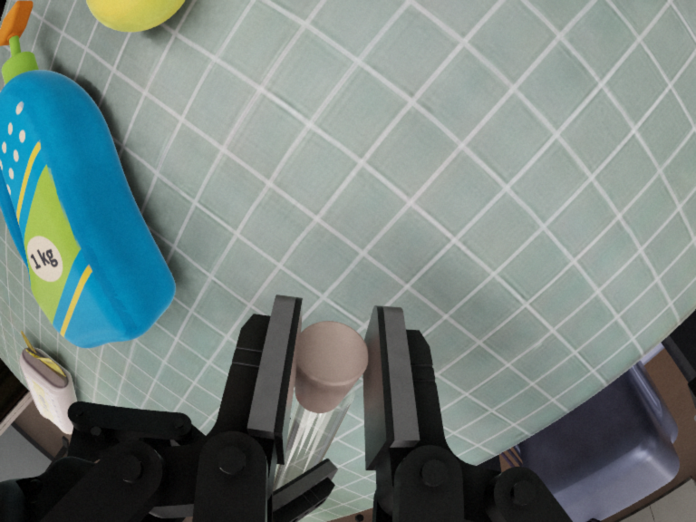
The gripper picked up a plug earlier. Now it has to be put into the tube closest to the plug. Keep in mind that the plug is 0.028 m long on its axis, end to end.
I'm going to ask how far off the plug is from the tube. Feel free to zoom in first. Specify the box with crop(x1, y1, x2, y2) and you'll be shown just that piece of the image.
crop(250, 320, 430, 500)
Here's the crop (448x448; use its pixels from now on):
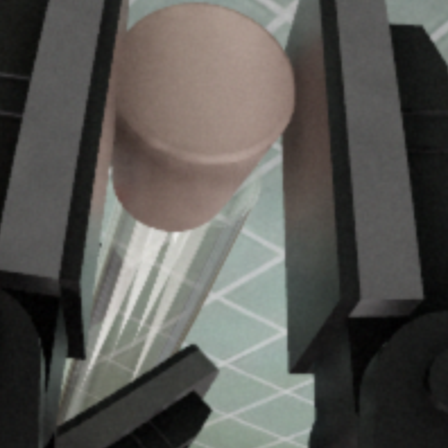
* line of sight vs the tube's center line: 40 deg
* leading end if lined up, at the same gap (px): (204, 147)
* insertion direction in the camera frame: [-0.27, 0.83, 0.49]
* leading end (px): (170, 179)
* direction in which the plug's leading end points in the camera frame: [-0.20, 0.69, 0.69]
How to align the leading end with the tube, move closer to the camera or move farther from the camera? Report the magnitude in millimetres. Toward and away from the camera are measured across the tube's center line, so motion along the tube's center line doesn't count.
7.4 mm farther
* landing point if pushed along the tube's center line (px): (163, 199)
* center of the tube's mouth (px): (196, 167)
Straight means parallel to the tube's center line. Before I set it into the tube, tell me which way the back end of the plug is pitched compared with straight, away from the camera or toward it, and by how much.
Toward the camera by 14°
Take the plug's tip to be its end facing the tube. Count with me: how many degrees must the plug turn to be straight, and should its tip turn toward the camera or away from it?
14 degrees, toward the camera.
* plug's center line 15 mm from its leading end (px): (187, 129)
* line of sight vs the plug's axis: 24 deg
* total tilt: 14 deg
